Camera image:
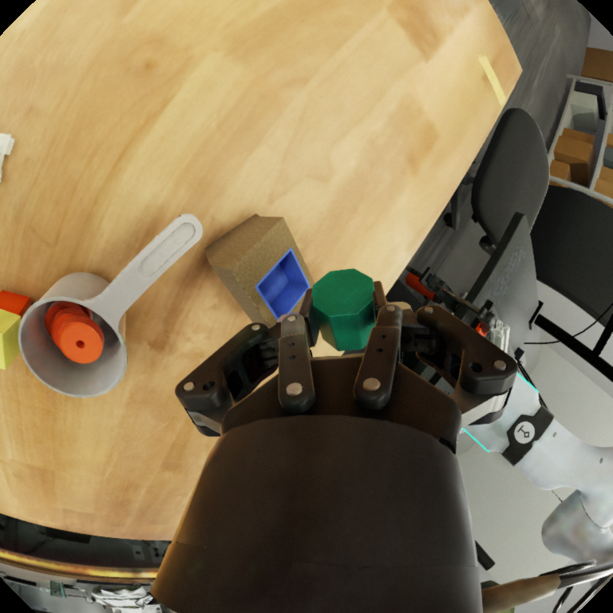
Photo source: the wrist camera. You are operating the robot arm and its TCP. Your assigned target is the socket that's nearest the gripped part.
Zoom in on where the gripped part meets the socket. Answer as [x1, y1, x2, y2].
[200, 170, 400, 370]
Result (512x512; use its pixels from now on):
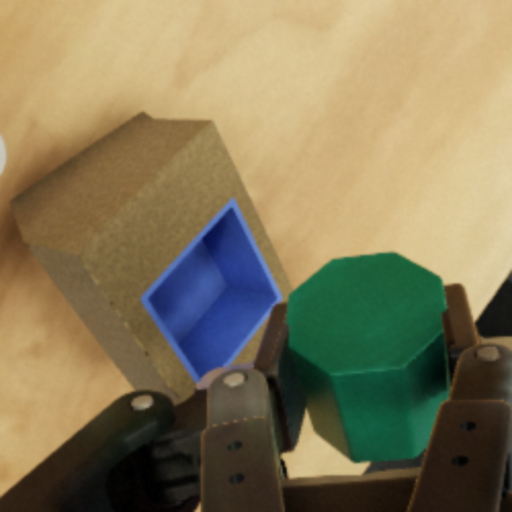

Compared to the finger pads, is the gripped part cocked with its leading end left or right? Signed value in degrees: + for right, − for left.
-45

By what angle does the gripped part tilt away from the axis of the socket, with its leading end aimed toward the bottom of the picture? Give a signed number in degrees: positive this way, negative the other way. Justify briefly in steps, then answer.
Leading end at (323, 325)
30 mm back along its center line: (408, 380)
If it were straight, that would be at (422, 351)
The difference has a component of 31.8 px toward the bottom of the picture
At about 4.13 px/mm, that's 31.8 / 4.13 = 7.7 mm
Its rear end leans asin(7.7 / 30) = 15° that way, so its leading end points toward the top of the picture
Final answer: -15
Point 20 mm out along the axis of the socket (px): (269, 311)
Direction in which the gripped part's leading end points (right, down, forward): [-0.64, -0.47, 0.61]
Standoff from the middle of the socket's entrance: 37.8 mm
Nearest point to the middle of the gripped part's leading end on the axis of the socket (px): (320, 325)
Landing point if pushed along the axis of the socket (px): (221, 298)
